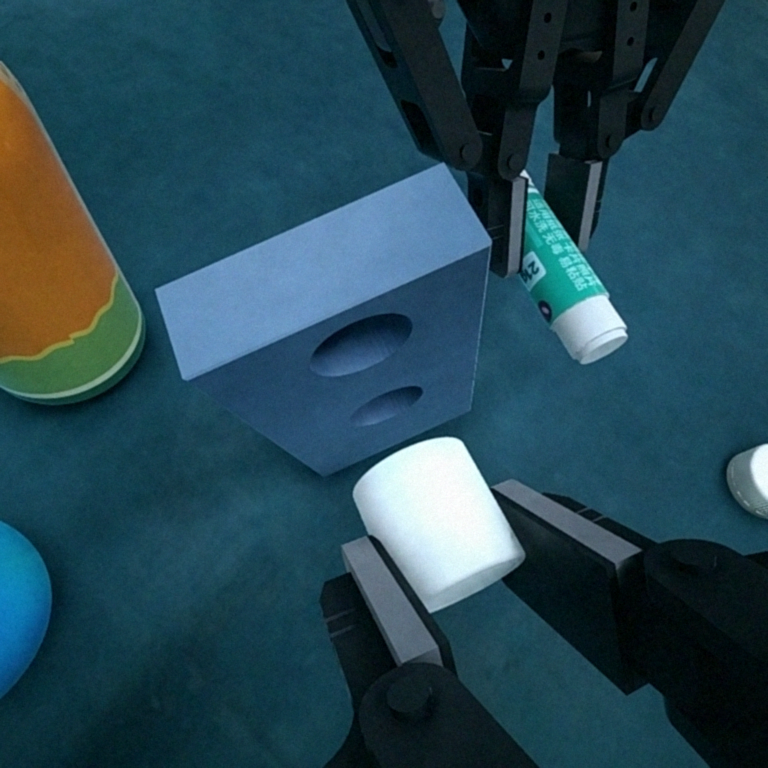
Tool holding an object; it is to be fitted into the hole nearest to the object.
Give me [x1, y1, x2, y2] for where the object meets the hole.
[160, 250, 620, 710]
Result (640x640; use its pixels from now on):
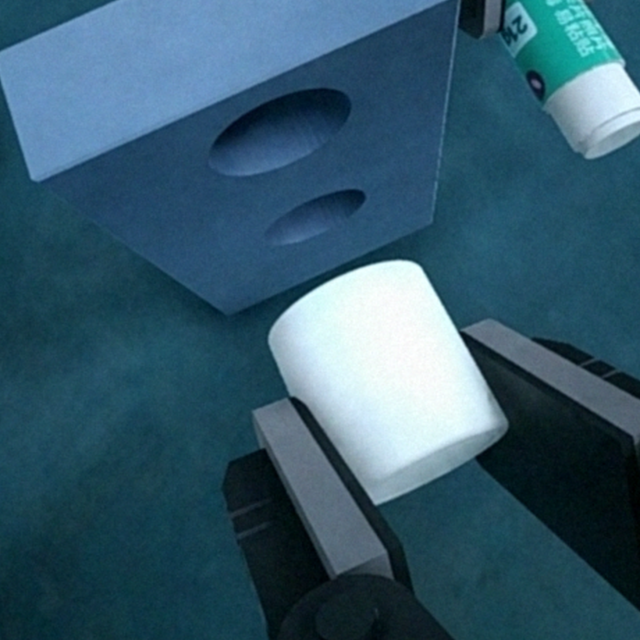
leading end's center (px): (346, 308)
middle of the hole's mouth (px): (281, 134)
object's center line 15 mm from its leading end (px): (392, 401)
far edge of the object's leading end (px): (358, 332)
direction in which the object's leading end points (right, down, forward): [-0.40, -0.77, 0.50]
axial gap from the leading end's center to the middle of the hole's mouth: 32 mm
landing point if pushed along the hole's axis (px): (266, 130)
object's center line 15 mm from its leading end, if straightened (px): (390, 405)

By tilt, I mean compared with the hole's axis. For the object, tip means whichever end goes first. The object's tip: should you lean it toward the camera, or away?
toward

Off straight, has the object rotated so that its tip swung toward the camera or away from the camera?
Away from the camera

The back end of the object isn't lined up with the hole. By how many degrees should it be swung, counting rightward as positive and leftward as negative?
-2°

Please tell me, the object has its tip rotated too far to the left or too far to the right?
Too far to the left.

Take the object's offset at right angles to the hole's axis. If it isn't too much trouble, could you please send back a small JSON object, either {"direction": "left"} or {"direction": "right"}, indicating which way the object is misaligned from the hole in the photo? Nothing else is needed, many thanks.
{"direction": "left"}

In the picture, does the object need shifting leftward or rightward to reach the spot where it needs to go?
It needs shifting rightward.

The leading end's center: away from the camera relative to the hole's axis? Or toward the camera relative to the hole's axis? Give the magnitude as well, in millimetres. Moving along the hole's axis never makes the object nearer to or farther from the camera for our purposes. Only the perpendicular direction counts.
4 mm toward
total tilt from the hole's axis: 10 degrees
